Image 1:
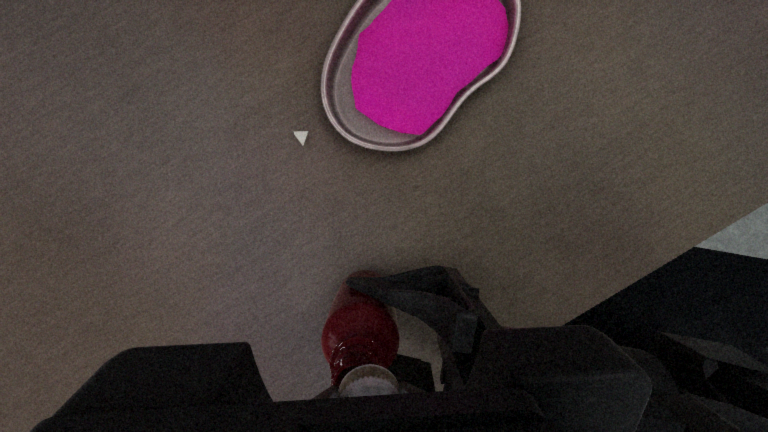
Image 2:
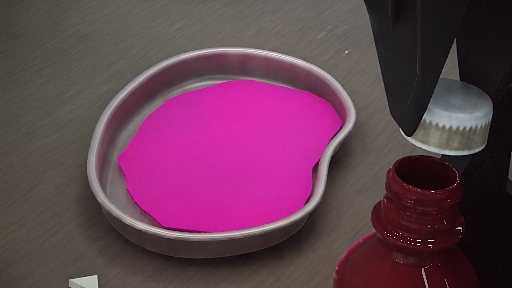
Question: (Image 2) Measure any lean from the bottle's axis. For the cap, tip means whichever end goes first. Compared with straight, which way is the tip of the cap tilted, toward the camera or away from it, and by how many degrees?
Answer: Toward the camera, 3°
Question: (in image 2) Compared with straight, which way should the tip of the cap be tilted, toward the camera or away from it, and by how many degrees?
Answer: Away from the camera, 3°
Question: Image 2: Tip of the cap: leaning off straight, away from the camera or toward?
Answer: Toward
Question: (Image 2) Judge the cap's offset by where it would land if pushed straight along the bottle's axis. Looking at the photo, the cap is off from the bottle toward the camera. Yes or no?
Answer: No
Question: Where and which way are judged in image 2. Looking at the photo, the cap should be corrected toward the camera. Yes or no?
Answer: Yes
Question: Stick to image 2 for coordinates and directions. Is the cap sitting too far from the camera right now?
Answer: Yes
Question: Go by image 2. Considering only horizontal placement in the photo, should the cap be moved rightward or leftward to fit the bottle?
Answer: It should be moved leftward.
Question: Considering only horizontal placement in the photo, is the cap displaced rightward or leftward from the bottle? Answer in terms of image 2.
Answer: It's displaced rightward.
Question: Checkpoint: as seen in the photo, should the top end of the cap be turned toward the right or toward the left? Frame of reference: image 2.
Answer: left
